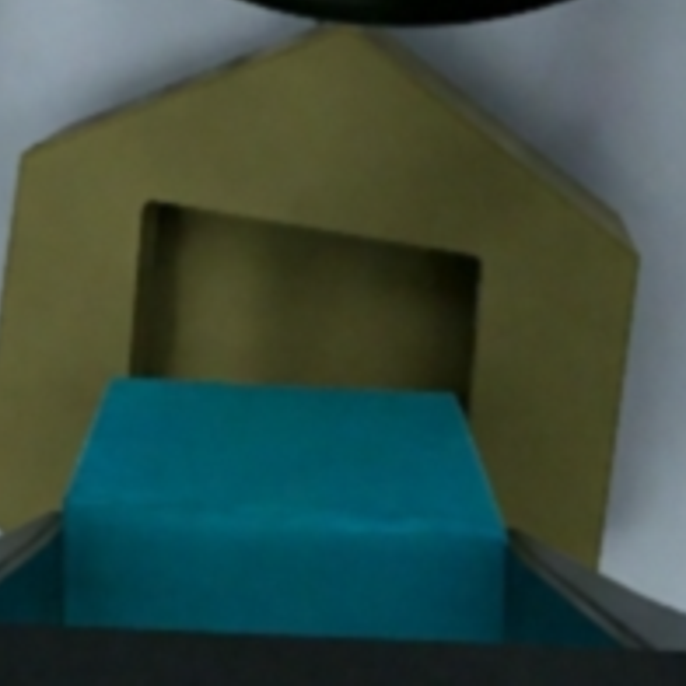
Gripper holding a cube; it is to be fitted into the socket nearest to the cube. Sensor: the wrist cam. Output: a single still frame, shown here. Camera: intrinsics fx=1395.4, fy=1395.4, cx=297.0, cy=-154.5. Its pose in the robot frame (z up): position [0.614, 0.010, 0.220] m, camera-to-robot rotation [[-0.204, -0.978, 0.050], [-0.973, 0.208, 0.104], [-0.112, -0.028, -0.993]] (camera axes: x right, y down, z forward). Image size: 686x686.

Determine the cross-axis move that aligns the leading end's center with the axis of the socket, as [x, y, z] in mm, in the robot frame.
[12.1, -2.3, 0.0]
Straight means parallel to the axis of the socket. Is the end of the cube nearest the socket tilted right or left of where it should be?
left
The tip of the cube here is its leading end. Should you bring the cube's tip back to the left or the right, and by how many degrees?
The right, 8°
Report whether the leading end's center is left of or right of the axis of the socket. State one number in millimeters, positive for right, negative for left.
3.7
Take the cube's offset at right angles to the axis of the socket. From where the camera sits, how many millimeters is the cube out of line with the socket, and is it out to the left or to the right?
3.7 mm, to the right
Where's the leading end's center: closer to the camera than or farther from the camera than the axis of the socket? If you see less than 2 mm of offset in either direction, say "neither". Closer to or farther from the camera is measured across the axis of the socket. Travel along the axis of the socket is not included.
Farther
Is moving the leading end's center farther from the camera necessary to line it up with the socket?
No
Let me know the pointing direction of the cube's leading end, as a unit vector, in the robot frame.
[0.01, 0.15, -0.99]
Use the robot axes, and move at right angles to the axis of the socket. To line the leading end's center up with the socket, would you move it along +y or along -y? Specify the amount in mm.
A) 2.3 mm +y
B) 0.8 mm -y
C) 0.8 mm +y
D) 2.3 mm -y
D
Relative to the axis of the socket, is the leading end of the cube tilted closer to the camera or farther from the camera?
Farther
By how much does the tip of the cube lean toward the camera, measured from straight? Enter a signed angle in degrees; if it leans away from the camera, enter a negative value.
-4°
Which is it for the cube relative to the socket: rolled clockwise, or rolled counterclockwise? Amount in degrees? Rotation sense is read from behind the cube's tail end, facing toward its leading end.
4 deg counterclockwise
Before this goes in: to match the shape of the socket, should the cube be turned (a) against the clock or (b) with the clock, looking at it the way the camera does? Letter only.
b
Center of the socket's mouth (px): (297, 385)
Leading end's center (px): (281, 543)
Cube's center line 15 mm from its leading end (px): (284, 602)
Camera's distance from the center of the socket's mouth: 20.8 cm
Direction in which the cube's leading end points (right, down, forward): [-0.04, 0.05, 1.00]
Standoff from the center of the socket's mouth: 20.1 mm
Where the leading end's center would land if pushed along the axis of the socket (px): (299, 475)
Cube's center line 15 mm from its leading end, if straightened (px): (265, 605)
